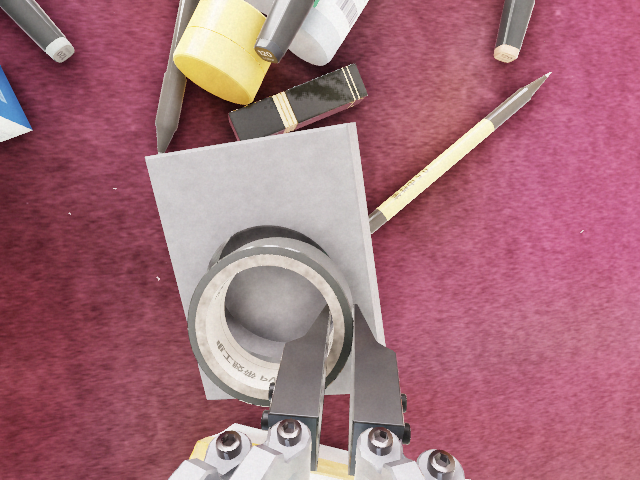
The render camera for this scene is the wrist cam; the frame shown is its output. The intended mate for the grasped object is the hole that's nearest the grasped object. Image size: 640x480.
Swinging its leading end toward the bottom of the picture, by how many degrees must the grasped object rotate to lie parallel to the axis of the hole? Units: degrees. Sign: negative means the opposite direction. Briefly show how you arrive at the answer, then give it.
Leading end at [279, 310]
20 mm back along its center line: [269, 327]
If it were straight, that would be at [265, 334]
The difference has a component of 7.4 px toward the top of the picture
At about 2.63 px/mm, that's 7.4 / 2.63 = 2.8 mm
Its tail end leans asin(2.8 / 20) = 8° that way, so its leading end points toward the bottom of the picture
Answer: -8
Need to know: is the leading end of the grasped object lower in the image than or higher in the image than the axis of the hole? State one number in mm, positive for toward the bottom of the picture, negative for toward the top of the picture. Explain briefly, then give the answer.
Leading end at [279, 310], hole at [272, 294]
Gap along the axis ≈ 8.3 mm
Pushed straight in, it lands at [284, 301]
Its miss has a component of 6.3 px toward the bottom of the picture
Scale that way ≈ 2.28 px/mm
Offset = 6.3 / 2.28 = 2.8 mm
Answer: 2.8
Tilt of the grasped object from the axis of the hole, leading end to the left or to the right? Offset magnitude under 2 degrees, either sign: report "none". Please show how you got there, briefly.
Leading end at [279, 310]
20 mm back along its center line: [269, 327]
If it were straight, that would be at [265, 334]
The difference has a component of 4.9 px to the right
At about 2.83 px/mm, that's 4.9 / 2.83 = 1.7 mm
Its tail end leans asin(1.7 / 20) = 5° that way, so its leading end points to the left
Answer: left
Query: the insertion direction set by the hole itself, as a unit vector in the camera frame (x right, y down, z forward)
[0.16, -0.27, 0.95]
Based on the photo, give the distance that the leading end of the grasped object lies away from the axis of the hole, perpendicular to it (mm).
5.6
